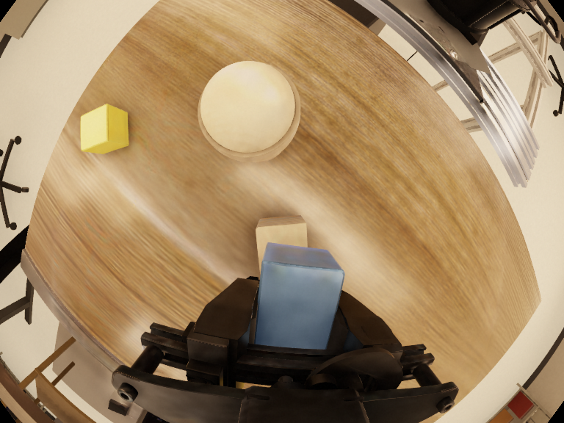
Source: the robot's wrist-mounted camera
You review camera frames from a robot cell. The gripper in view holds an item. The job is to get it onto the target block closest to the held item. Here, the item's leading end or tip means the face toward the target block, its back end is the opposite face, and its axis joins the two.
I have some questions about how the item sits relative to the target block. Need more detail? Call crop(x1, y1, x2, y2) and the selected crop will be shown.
crop(180, 170, 390, 380)
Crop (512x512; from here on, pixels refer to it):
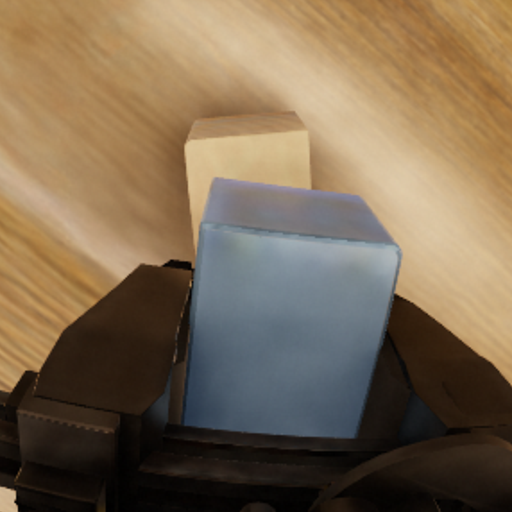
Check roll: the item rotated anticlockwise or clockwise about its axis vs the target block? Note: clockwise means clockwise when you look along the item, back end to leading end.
clockwise
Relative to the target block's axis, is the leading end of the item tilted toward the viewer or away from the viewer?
away
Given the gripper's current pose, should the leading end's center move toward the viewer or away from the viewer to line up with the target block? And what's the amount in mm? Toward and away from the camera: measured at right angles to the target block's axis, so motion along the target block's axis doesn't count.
toward, 5 mm
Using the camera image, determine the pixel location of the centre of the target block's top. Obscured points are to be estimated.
(254, 254)
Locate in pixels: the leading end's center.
(269, 324)
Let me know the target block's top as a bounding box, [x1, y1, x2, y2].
[182, 129, 318, 360]
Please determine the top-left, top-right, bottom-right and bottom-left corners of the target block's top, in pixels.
(182, 138), (309, 129), (318, 352), (206, 360)
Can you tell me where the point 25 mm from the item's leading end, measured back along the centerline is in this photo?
(274, 391)
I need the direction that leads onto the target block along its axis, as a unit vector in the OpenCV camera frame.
[-0.02, -0.13, 0.99]
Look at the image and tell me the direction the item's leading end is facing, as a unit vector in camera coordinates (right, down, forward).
[0.00, -0.09, 1.00]
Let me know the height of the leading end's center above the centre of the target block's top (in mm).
26 mm
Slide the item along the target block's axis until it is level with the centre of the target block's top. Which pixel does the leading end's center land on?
(263, 272)
